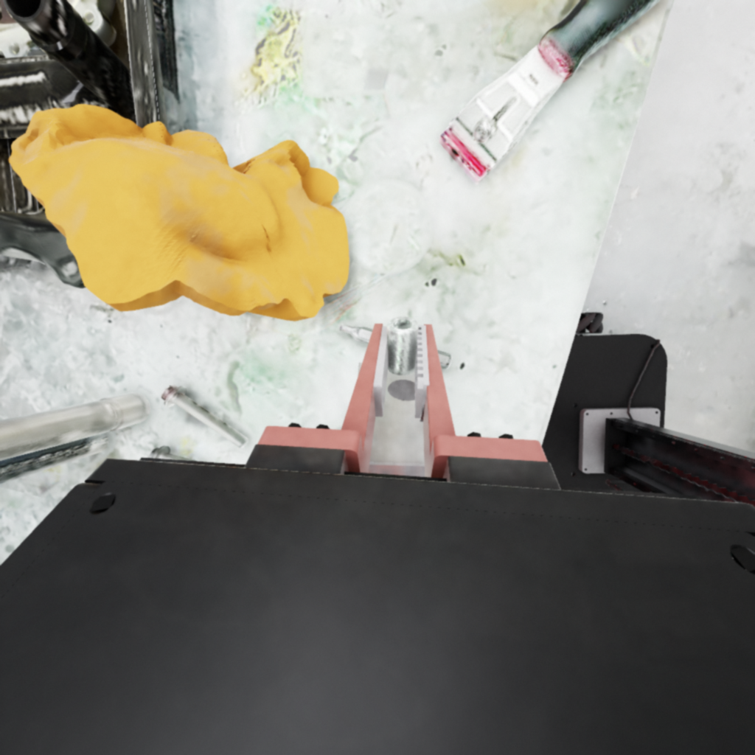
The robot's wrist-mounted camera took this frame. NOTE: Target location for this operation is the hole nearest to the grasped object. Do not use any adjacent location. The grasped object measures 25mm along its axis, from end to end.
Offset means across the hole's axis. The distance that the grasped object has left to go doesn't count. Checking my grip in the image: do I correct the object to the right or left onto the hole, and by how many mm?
Right, 3.4 mm
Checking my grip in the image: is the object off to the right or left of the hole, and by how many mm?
Left, 3.4 mm
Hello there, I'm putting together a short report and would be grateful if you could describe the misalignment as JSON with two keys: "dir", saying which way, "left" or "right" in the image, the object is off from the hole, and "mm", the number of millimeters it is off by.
{"dir": "left", "mm": 3.4}
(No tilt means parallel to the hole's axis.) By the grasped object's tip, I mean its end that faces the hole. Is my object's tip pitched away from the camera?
Yes.
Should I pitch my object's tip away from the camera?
No.
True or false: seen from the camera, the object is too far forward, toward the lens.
True
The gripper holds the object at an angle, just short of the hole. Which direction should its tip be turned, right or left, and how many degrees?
Left, 5 degrees
